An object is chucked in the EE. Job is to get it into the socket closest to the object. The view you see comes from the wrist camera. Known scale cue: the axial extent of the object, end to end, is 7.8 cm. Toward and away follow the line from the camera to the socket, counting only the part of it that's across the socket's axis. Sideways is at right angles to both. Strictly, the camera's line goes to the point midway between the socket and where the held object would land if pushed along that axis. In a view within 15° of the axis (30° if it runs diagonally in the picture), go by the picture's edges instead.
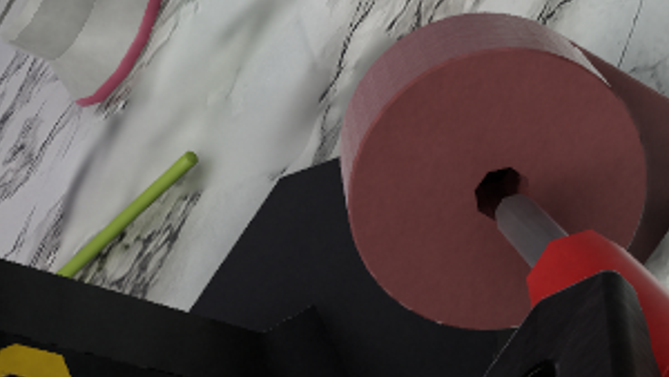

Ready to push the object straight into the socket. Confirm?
Not yet. Tilt the object's rear end 7° to the left and 2° further from the camera, pivoting on its leading end. Then push it straight in.
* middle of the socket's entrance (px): (503, 194)
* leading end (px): (508, 205)
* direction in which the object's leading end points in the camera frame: [-0.36, -0.19, 0.92]
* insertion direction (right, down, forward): [-0.26, -0.27, 0.93]
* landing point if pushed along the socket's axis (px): (501, 192)
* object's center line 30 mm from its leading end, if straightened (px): (545, 285)
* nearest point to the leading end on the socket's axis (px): (509, 208)
